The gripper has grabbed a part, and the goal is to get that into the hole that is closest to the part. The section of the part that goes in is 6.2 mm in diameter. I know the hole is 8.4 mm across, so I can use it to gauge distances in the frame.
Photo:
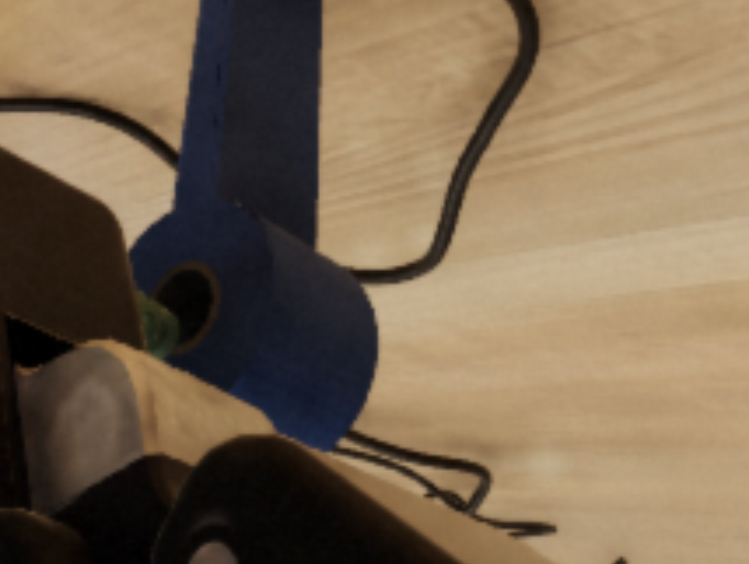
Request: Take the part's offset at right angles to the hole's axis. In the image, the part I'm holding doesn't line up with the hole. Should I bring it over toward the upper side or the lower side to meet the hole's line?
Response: upper
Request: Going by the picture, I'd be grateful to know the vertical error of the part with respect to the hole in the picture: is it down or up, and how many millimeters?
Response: Down, 3.9 mm
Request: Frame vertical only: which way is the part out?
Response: Toward the bottom
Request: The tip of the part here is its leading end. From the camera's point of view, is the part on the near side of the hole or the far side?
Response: The near side.
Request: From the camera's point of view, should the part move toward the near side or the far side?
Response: Toward the far side.
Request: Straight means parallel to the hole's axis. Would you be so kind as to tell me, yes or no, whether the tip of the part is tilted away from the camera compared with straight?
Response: No
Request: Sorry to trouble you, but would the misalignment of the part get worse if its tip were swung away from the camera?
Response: No
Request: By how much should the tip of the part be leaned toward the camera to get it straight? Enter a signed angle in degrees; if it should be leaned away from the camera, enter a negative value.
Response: -8.1°
